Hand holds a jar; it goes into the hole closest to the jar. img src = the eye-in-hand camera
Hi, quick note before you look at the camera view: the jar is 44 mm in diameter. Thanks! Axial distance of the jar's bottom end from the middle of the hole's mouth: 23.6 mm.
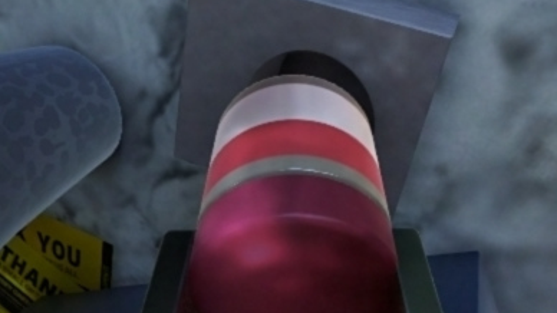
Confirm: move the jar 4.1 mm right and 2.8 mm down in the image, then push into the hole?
No. That move goes the wrong way. Swing the jar's back end 19° left and 13° up in the image, pivoting on its leading end. Shift the jar 4.1 mm left and 2.8 mm down in the image. Then slide it straight in.

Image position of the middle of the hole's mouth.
(306, 118)

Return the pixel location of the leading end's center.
(294, 138)

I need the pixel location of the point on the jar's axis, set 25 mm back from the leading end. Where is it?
(294, 197)

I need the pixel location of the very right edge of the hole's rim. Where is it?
(374, 127)

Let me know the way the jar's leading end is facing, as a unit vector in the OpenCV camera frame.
[-0.01, -0.58, 0.82]

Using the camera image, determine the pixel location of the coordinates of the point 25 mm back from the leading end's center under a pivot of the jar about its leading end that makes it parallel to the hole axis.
(259, 175)

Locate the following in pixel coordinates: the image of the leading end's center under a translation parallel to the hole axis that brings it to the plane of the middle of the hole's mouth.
(318, 112)
